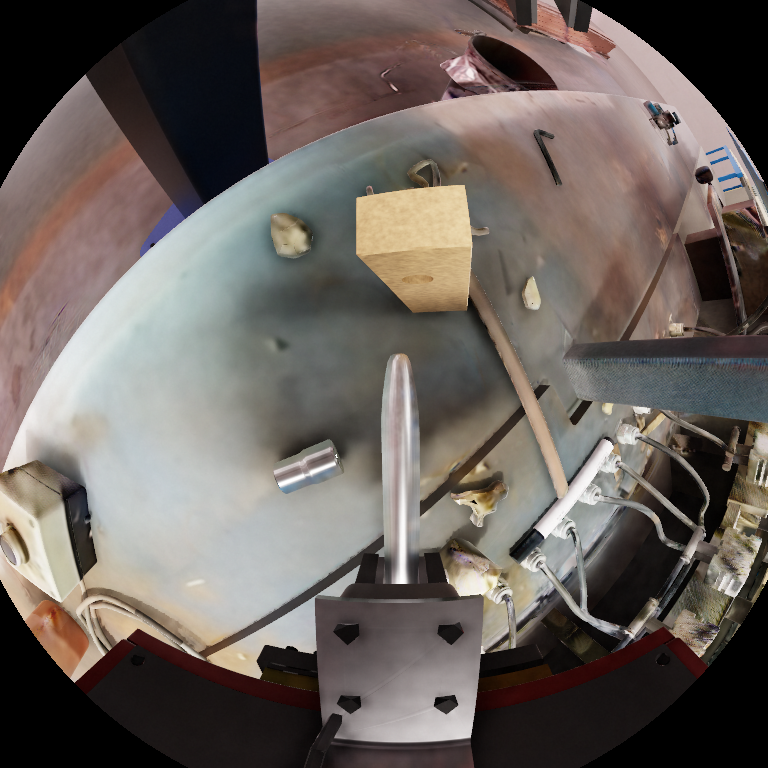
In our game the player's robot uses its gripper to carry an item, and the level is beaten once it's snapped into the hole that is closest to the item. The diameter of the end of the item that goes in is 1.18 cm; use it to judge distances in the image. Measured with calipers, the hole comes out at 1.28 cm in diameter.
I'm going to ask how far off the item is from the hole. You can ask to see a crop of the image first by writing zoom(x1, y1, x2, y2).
zoom(310, 250, 530, 470)
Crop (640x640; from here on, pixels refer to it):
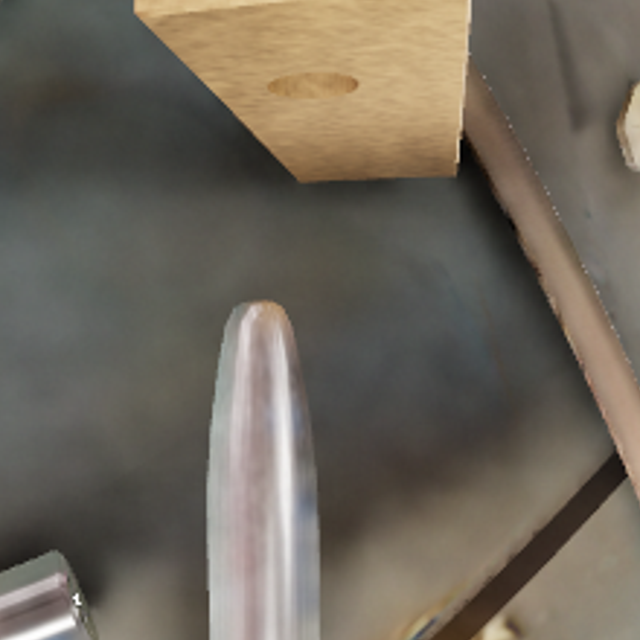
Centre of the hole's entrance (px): (313, 86)
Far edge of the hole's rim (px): (312, 98)

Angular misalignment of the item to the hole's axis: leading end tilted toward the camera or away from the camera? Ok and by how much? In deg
Away, 6 degrees

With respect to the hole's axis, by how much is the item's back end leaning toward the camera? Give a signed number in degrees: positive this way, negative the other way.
6

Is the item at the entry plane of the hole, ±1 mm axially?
No
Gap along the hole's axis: 0.0302 m
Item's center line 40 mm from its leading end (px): (262, 606)

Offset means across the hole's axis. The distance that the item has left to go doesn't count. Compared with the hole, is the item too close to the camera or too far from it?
Too close

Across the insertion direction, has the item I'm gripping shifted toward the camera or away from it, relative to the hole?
It has shifted toward the camera.
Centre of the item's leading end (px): (258, 303)
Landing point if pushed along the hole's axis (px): (251, 82)
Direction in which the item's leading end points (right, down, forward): [-0.01, -1.00, 0.04]
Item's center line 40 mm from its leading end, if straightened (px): (264, 599)
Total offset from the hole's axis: 0.0089 m
